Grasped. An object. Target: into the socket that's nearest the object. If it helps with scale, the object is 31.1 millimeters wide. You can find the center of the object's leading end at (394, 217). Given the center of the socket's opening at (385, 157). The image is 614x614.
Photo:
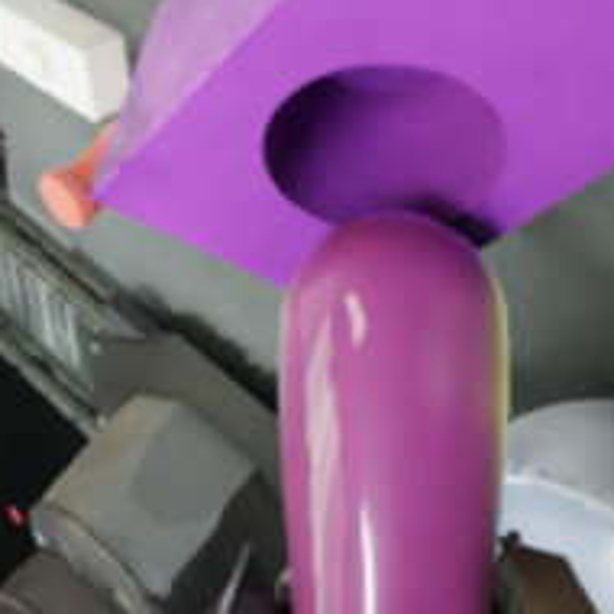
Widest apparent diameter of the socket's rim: 247 px
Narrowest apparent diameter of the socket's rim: 167 px
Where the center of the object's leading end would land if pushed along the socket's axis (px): (394, 206)

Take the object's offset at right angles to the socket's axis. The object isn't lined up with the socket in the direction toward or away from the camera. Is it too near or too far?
Too far
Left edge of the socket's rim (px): (263, 158)
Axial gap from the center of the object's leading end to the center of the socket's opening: 2 mm

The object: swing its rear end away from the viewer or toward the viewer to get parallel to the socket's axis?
Toward
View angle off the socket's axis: 47 deg
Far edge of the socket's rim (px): (386, 232)

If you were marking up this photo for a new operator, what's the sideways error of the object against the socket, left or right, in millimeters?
Right, 1 mm
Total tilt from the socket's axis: 20 deg
